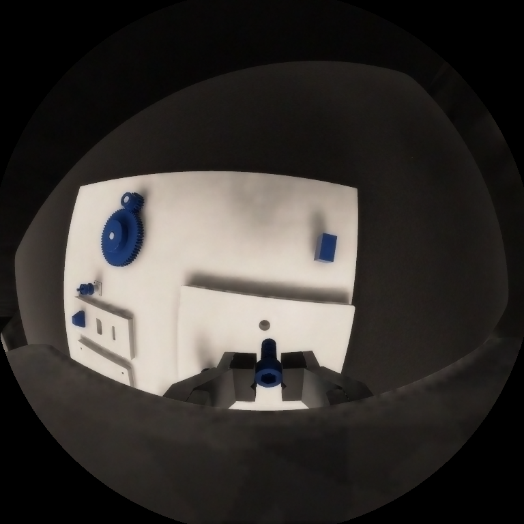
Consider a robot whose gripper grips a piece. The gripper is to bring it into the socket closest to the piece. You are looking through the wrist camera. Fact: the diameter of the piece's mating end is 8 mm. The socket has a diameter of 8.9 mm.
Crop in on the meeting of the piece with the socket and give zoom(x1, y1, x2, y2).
zoom(210, 290, 310, 390)
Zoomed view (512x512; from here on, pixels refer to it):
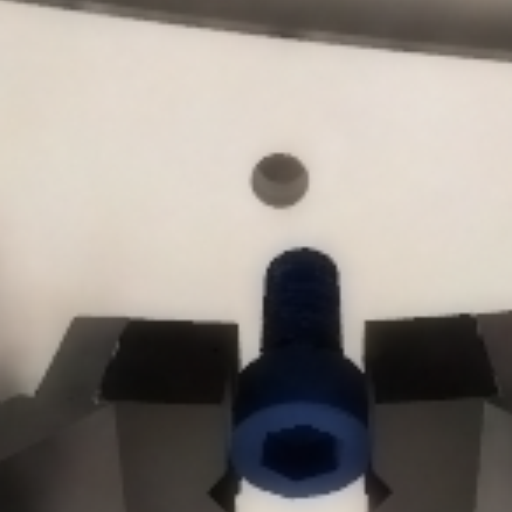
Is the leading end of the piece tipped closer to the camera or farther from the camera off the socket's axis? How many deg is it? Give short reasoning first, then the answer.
If it were straight, the piece would be seen about 22° from end-on
It's seen about 35° from end-on
Its tail end leans 35 - 22 = 13° farther from the camera, so its leading end points closer to the camera
=> Closer, 13°
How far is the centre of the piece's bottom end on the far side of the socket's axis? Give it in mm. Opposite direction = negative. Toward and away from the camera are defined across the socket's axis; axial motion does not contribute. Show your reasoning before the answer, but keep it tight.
Leading end at [301, 274], socket at [279, 180]
Gap along the axis ≈ 47.1 mm
Pushed straight in, it lands at [302, 164]
Its miss has a component of 17.0 px closer to the camera
Scale that way ≈ 6.02 px/mm
Offset = 17.0 / 6.02 = 2.8 mm
=> -2.8
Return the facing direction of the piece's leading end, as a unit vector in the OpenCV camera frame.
[0.03, -0.17, 0.99]
